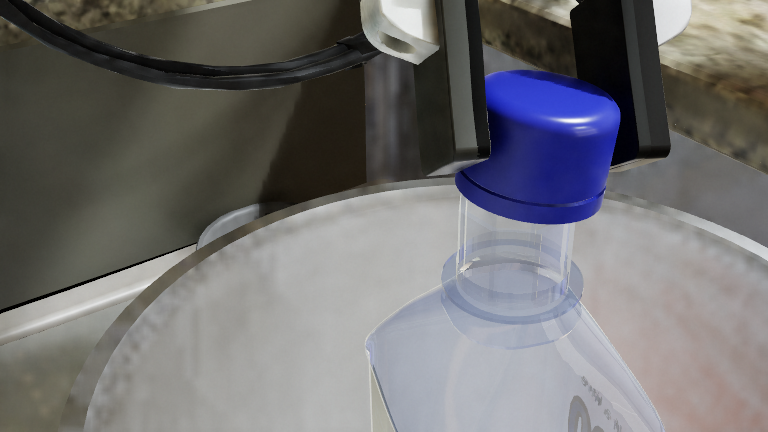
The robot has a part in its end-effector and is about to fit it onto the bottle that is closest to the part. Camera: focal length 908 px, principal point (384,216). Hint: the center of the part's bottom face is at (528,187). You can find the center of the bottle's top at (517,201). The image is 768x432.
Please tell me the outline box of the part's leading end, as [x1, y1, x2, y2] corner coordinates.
[455, 155, 602, 224]
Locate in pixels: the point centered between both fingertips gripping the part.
(541,171)
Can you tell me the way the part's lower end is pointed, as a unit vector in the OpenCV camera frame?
[-0.10, 0.87, 0.48]
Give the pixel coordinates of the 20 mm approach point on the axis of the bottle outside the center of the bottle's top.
(522,116)
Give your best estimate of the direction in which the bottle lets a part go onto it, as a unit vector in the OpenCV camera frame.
[0.02, 0.85, 0.52]
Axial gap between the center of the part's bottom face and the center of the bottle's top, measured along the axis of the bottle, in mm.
2.7 mm
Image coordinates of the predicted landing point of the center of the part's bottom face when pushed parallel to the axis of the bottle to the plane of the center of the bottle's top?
(527,198)
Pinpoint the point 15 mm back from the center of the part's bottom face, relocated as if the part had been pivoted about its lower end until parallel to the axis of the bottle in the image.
(532,124)
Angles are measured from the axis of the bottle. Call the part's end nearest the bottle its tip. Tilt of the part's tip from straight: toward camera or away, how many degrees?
Toward, 3°
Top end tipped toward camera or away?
away
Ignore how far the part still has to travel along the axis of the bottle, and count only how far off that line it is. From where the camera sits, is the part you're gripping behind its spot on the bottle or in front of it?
Behind
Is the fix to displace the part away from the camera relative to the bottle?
No
